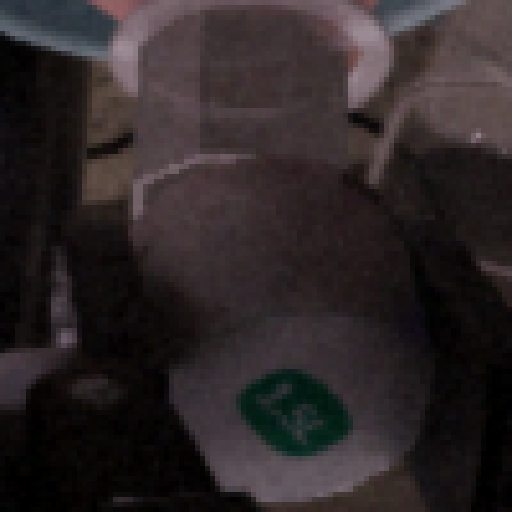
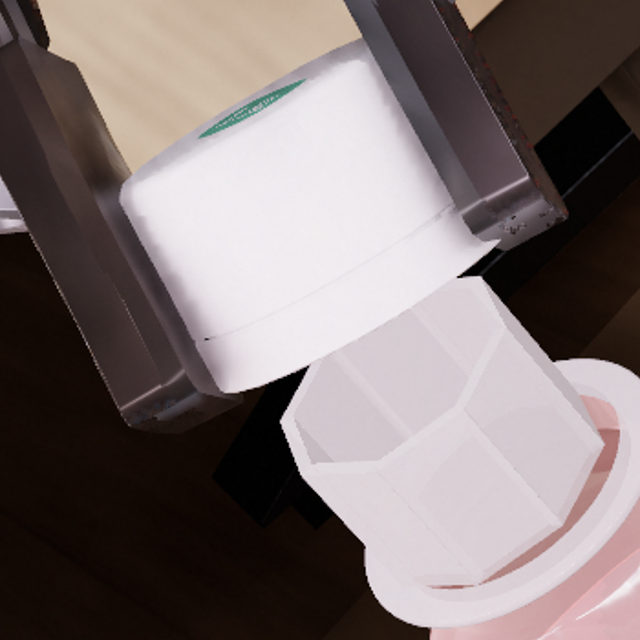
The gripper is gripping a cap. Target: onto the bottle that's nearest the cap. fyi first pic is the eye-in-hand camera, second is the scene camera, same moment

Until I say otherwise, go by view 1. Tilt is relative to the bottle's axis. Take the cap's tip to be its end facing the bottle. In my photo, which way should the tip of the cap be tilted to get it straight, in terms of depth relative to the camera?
Toward the camera
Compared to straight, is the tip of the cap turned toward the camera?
No
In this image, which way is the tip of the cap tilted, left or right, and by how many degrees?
Left, 9 degrees
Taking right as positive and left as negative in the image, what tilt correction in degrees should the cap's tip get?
9°
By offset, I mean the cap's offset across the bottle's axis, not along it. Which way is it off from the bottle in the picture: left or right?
Right
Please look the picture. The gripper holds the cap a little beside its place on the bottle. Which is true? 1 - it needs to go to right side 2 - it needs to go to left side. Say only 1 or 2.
2
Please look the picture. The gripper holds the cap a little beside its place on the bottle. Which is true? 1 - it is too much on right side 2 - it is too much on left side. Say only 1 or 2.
1
